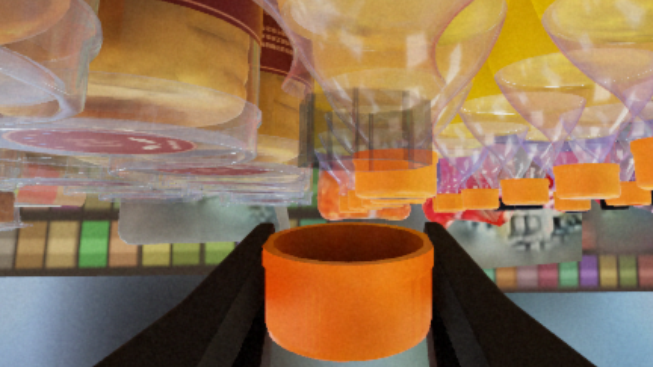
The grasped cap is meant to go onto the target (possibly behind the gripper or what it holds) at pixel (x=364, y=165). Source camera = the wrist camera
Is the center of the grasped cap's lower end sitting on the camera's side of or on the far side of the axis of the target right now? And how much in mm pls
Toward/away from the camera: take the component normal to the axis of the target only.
Can't tell exactly from this view: probably between 8.0 mm to the camera's side and 4.0 mm to the far side. I'd look again from closer, or from another side.

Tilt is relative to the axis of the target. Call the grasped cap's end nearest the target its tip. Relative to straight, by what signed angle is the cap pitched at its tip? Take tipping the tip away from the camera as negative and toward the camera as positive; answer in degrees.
+12°

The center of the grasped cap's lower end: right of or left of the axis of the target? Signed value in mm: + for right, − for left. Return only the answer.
-2.9

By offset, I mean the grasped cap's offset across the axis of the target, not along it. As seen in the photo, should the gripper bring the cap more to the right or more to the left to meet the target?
It should bring it more to the right.
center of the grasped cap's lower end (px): (348, 240)
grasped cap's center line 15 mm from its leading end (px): (348, 322)
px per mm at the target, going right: 5.1
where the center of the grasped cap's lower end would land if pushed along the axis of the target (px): (349, 164)
